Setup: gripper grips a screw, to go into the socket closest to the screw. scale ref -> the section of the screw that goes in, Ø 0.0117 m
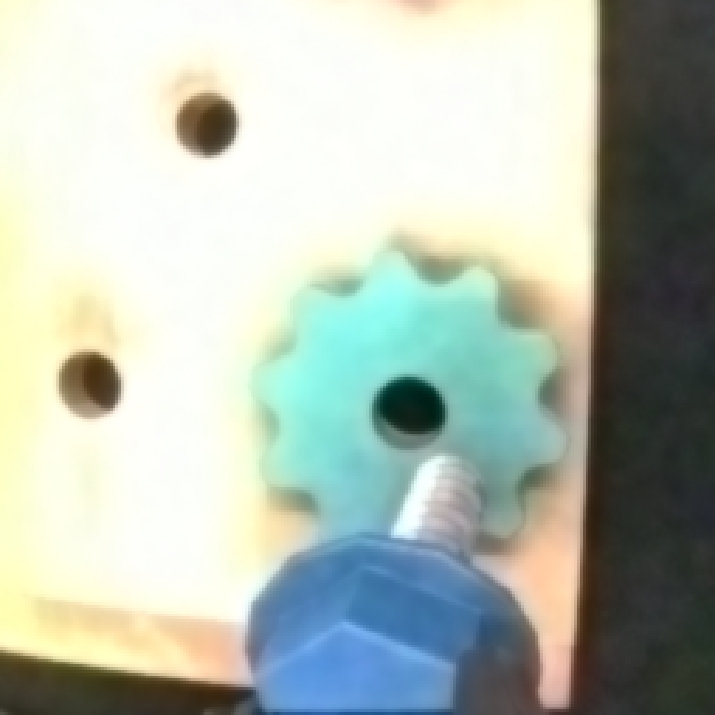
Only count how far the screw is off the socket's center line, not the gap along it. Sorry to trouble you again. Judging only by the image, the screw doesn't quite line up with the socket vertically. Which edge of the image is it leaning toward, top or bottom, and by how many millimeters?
Bottom, 9.5 mm

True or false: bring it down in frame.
False

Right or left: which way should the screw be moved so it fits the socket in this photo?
left

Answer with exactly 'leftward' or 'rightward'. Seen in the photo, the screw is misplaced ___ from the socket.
rightward

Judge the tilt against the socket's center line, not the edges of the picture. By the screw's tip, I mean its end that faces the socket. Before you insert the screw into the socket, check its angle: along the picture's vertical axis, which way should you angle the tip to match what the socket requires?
Down

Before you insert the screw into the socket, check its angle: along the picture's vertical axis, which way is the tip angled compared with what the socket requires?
Up

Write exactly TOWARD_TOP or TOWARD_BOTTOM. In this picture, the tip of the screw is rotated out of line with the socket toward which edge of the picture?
TOWARD_TOP

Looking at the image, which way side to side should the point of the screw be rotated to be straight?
Left

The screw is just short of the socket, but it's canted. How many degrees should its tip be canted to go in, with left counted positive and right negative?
+5°
